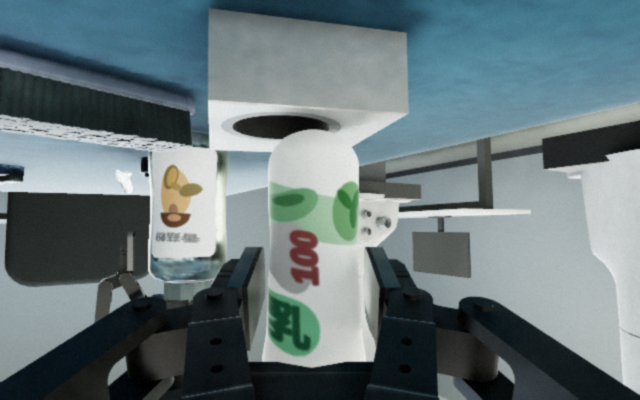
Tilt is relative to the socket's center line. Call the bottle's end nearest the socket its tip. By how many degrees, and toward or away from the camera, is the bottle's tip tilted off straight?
13 degrees, away from the camera.
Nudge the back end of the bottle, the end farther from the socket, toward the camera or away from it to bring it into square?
Away from it
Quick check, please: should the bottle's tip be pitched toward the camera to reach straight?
Yes
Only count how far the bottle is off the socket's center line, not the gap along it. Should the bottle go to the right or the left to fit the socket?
It should go to the left.
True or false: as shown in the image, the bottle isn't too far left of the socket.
True
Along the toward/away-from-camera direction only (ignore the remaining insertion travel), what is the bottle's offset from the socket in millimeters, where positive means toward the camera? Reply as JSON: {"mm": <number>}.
{"mm": 4.2}
